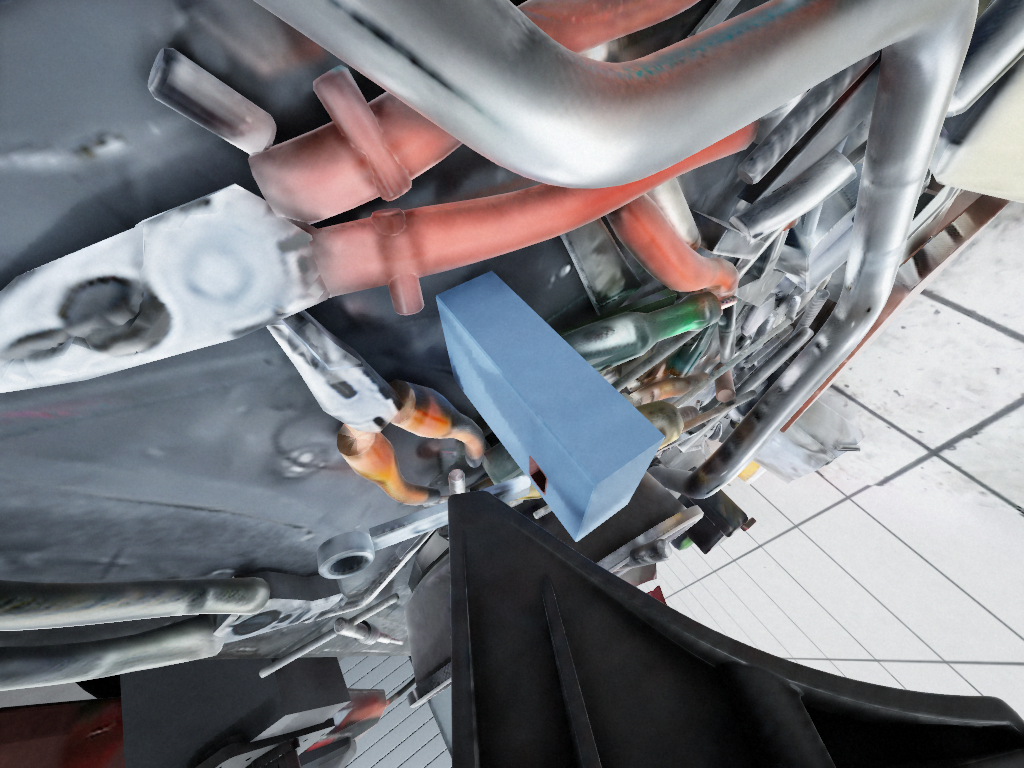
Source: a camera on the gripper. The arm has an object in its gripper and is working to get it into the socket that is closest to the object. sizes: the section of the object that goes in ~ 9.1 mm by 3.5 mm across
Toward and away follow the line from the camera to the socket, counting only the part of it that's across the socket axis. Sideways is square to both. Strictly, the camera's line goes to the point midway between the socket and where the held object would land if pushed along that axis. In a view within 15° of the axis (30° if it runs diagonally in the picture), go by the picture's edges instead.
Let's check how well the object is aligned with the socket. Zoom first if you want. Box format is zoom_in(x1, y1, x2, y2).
zoom_in(470, 430, 580, 540)
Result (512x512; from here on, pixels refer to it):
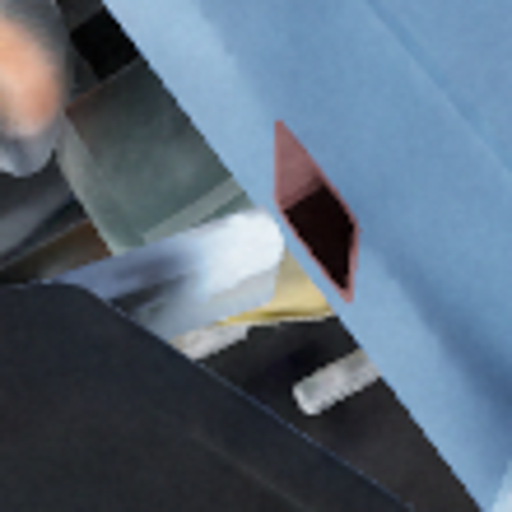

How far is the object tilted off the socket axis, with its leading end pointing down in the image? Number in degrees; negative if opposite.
+13

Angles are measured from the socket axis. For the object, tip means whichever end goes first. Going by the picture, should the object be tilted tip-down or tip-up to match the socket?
tip-up

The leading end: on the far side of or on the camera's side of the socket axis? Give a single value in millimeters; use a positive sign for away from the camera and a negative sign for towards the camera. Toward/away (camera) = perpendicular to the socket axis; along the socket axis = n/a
-7.9

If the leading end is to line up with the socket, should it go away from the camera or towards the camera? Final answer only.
away

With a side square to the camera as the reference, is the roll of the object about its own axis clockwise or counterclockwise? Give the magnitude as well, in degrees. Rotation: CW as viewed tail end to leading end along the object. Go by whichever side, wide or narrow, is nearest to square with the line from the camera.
28° counterclockwise
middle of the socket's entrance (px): (314, 213)
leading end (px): (266, 254)
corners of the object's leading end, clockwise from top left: (262, 199), (283, 239), (271, 306), (250, 267)
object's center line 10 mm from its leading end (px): (139, 299)
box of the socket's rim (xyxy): [278, 124, 354, 299]
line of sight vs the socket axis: 75°
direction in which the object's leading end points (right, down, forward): [0.91, -0.24, 0.33]
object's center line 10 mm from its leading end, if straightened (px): (150, 330)
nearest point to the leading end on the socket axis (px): (242, 260)
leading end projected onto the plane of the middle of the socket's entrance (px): (341, 205)
